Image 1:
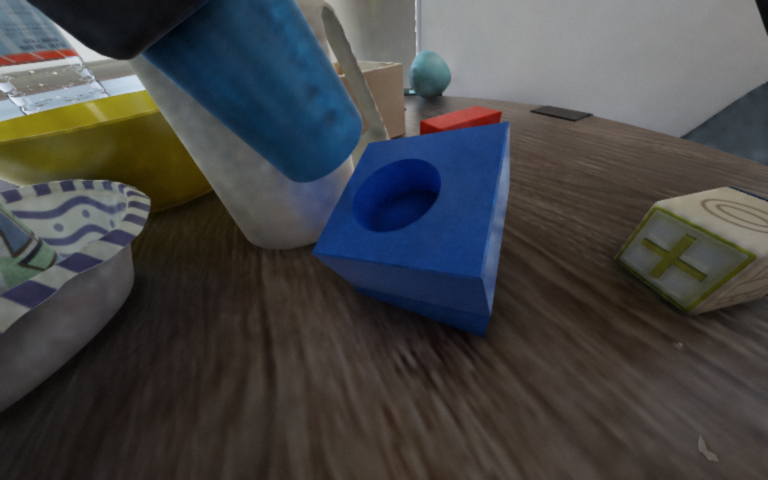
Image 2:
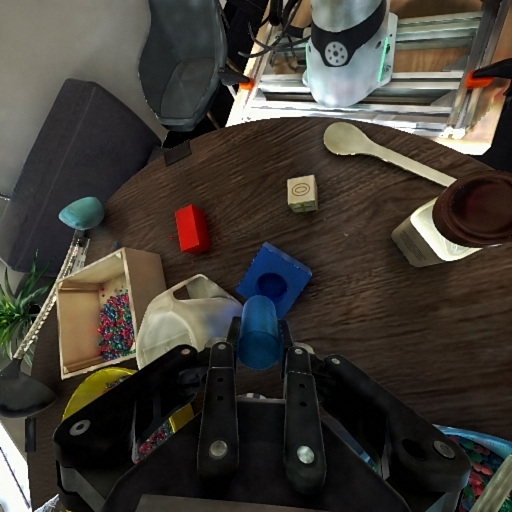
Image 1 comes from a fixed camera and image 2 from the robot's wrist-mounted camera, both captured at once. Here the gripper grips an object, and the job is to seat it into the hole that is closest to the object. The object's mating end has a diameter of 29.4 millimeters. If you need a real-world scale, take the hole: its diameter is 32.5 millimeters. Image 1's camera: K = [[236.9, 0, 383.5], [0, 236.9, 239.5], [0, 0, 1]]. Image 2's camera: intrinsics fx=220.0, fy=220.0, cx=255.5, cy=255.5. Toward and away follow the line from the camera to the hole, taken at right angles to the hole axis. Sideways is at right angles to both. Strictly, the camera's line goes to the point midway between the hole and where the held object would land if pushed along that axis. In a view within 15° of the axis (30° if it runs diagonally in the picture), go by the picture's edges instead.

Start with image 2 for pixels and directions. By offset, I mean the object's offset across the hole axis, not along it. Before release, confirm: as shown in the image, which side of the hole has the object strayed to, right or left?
Left
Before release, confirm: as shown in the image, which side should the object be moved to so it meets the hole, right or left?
Right
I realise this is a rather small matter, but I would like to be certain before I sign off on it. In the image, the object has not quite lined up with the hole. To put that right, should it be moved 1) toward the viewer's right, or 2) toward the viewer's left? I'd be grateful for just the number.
1
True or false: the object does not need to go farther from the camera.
True
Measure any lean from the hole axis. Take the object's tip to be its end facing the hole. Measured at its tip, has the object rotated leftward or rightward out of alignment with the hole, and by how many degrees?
Leftward, 8°
